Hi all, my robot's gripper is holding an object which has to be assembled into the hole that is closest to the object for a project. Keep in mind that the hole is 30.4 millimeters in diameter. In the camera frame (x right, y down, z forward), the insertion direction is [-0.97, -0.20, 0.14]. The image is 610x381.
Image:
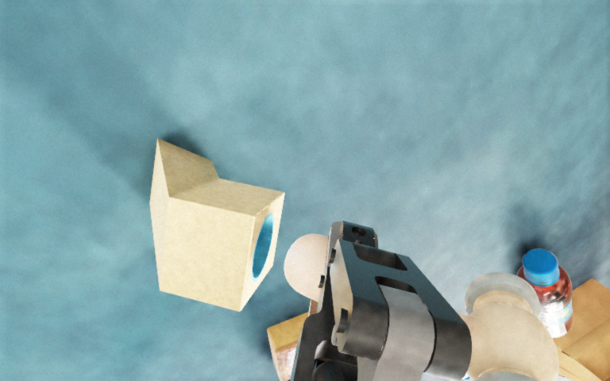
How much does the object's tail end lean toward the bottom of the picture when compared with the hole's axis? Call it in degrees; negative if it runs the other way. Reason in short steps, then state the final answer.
Leading end at [288, 253]
50 mm back along its center line: [386, 297]
If it were straight, that would be at [391, 277]
The difference has a component of 19.9 px toward the bottom of the picture
At about 2.2 px/mm, that's 19.9 / 2.2 = 9.0 mm
Its tail end leans asin(9.0 / 50) = 10° that way, so its leading end points toward the top of the picture
Answer: 10
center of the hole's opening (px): [263, 247]
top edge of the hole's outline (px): [271, 216]
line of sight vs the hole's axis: 78°
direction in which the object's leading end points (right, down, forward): [-0.91, -0.36, 0.22]
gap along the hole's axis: 12.3 mm
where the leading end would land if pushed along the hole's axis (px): [264, 247]
